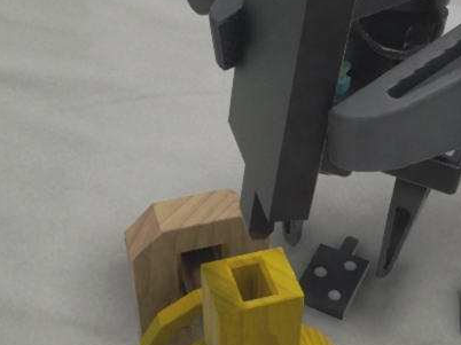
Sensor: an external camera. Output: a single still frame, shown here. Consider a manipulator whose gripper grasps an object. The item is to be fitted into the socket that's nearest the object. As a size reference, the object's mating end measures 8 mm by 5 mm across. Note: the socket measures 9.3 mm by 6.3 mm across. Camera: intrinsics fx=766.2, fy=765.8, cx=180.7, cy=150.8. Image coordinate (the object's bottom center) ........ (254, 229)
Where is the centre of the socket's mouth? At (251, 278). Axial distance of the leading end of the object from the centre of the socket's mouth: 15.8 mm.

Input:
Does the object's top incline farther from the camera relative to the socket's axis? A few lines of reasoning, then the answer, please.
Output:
Bottom at (254, 229)
30 mm back along its center line: (276, 96)
If it were straight, that would be at (256, 102)
The difference has a component of 8.2 px farther from the camera
At about 3.53 px/mm, that's 8.2 / 3.53 = 2.3 mm
Its top leans asin(2.3 / 30) = 4° that way, so its bottom points closer to the camera
=> yes
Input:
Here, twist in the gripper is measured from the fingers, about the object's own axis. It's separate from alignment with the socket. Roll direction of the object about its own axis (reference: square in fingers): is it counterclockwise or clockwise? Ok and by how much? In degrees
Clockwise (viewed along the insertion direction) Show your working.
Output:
Across its bottom, its midline runs from (244, 230) to (264, 229)
Square in the fingers, that would run from (246, 233) to (263, 226)
So it's rolled about 21° clockwise
=> clockwise, 21°
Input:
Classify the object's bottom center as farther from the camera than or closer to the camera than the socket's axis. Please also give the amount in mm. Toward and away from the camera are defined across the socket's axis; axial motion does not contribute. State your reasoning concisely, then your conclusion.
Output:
Bottom at (254, 229), socket at (251, 278)
Gap along the axis ≈ 15.8 mm
Pushed straight in, it lands at (253, 284)
Its miss has a component of 5.5 px closer to the camera
Scale that way ≈ 3.76 px/mm
Offset = 5.5 / 3.76 = 1.5 mm
=> closer, 1.5 mm
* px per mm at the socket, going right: 4.9
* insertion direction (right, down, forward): [0.05, 0.77, 0.64]
